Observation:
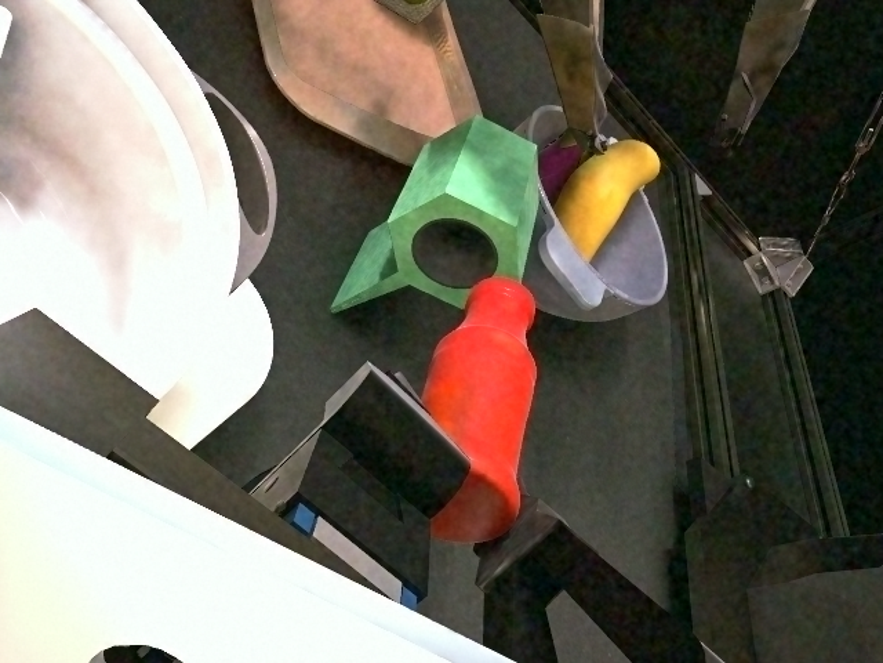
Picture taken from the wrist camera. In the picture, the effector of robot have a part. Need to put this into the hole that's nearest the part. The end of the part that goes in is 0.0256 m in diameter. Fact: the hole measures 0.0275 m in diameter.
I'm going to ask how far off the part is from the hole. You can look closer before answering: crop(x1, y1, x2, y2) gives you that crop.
crop(280, 40, 770, 530)
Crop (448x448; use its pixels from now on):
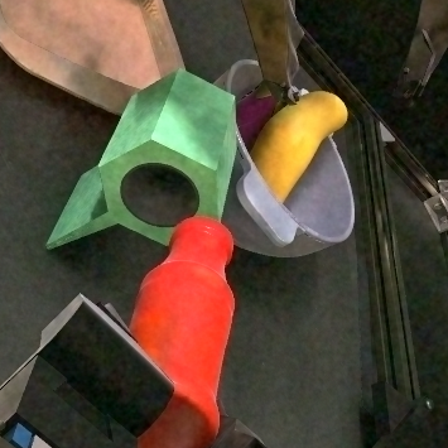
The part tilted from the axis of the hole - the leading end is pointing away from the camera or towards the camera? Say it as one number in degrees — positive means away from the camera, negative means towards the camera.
5
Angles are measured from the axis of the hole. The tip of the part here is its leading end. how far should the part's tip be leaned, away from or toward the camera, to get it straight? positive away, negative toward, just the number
-5°
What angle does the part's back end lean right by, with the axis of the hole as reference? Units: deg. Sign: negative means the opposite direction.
-1
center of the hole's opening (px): [159, 196]
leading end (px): [202, 240]
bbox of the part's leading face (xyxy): [172, 214, 233, 264]
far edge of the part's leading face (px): [195, 263]
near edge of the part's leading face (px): [210, 216]
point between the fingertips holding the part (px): [155, 372]
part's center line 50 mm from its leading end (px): [173, 347]
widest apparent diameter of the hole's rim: 75 px
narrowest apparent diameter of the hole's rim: 58 px
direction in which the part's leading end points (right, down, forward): [0.23, -0.63, 0.74]
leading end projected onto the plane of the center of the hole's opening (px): [211, 204]
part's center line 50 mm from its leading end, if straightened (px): [173, 357]
